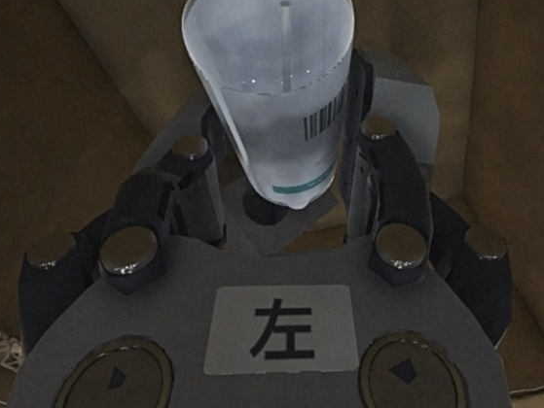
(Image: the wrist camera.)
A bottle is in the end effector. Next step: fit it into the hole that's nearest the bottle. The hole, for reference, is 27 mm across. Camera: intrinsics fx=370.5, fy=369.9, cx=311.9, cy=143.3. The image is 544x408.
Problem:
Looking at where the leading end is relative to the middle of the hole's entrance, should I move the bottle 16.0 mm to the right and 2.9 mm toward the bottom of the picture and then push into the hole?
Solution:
No. That move goes the wrong way. Tilt the bottle's rear end 22.4 deg to the right and 3.8 deg toward the top of the picture, pivoting on its leading end. Move the bottle 16.0 mm to the left and 2.9 mm toward the bottom of the picture. Then push it straight in.
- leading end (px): (297, 196)
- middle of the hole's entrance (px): (266, 201)
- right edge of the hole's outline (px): (289, 204)
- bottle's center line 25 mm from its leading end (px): (294, 181)
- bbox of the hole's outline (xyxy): [242, 179, 289, 225]
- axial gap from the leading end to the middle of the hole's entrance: 6.3 mm
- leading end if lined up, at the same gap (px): (269, 198)
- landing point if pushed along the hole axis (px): (293, 200)
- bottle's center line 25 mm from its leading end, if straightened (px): (313, 180)
